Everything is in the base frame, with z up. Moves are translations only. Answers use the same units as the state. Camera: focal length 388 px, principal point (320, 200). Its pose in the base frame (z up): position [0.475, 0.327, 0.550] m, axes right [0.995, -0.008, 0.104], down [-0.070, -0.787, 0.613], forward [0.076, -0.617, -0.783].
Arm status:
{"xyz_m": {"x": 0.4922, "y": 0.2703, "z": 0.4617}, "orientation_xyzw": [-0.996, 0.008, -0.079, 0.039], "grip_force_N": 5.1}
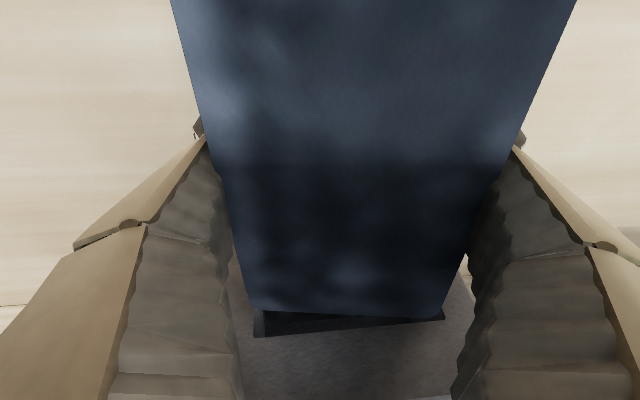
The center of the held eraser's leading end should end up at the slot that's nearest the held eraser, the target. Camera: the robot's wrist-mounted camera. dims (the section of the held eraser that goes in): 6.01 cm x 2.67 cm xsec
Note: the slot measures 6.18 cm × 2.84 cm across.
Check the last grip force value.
5.1 N
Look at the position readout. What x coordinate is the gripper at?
0.4922 m
